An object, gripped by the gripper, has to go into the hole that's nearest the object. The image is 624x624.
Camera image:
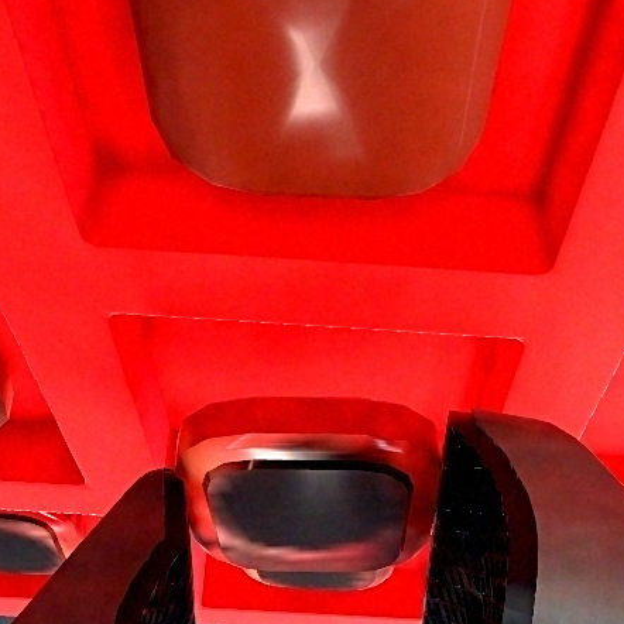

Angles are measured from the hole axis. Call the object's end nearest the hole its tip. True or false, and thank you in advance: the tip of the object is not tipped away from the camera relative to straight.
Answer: False
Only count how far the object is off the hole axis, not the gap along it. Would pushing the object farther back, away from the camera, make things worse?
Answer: No
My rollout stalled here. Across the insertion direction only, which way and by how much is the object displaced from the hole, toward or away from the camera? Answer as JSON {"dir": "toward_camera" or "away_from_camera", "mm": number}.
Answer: {"dir": "toward_camera", "mm": 8.9}
